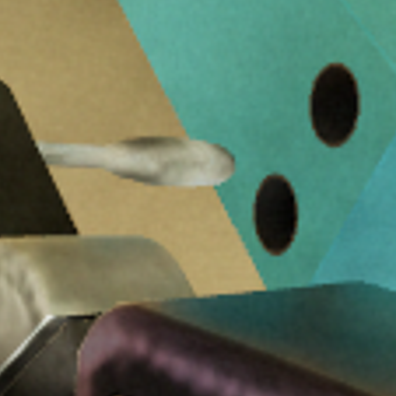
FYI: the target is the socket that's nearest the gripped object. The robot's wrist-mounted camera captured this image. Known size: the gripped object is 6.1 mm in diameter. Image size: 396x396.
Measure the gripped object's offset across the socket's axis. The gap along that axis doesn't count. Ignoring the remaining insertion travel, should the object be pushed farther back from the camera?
No.

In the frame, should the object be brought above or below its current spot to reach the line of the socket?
Below

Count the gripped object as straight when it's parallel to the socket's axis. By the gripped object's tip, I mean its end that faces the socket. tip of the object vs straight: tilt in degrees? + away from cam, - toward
+15°
